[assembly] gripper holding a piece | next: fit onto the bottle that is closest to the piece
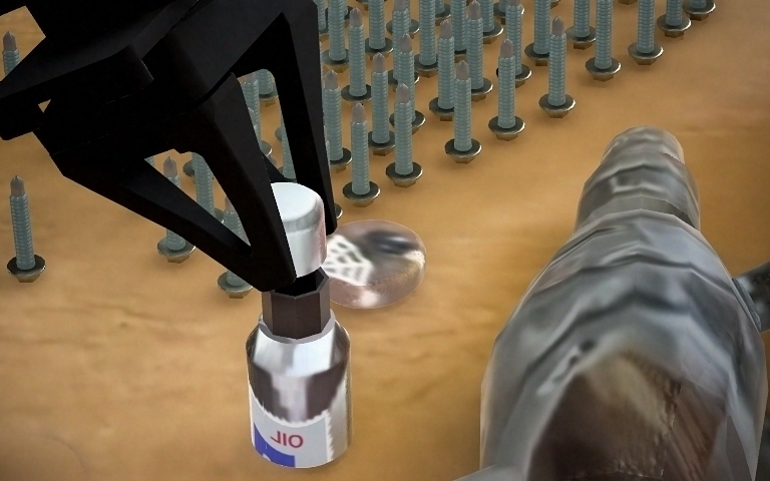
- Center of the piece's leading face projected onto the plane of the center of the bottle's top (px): [286, 279]
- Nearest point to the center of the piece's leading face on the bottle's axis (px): [293, 253]
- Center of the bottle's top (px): [294, 278]
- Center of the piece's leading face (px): [284, 254]
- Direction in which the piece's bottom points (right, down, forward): [0.02, 0.81, 0.59]
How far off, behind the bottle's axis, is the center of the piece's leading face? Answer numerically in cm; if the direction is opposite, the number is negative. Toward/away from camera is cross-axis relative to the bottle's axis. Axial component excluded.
0.0
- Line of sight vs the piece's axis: 54°
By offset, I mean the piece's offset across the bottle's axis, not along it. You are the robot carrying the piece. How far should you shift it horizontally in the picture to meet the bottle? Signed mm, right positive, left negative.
+3 mm
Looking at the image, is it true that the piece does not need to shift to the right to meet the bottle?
No
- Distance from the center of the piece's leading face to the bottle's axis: 0.3 cm
